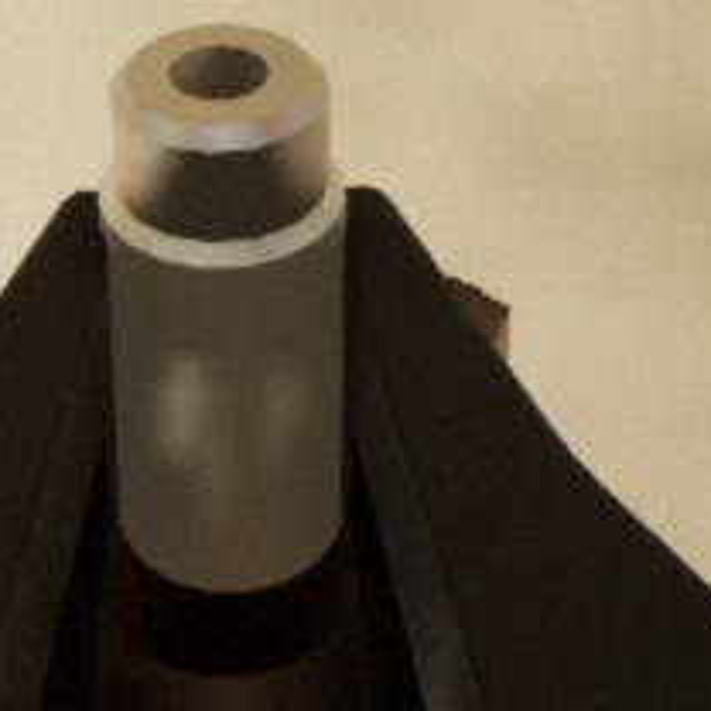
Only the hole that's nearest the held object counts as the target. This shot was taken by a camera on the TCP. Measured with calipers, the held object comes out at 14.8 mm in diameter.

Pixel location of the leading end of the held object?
(231, 520)

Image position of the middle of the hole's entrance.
(226, 560)

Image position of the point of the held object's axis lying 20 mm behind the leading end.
(224, 269)

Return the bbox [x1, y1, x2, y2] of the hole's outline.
[96, 460, 356, 676]

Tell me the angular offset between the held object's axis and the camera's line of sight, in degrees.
44

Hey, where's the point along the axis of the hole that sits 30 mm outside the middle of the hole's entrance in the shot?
(221, 169)

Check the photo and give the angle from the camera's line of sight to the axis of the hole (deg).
43

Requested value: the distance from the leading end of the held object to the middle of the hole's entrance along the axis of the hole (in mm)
1.2

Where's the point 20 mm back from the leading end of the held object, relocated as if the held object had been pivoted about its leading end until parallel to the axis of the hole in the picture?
(228, 269)

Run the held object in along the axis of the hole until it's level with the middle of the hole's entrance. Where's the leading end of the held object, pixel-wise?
(231, 534)

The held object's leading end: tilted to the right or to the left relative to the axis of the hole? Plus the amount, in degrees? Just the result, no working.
1° right

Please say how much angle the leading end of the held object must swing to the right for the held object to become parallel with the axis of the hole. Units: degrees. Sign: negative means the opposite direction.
-1

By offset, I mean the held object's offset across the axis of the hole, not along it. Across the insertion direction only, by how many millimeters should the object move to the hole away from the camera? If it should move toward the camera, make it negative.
-2.0 mm

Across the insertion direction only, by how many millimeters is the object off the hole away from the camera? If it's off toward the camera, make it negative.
+2.0 mm
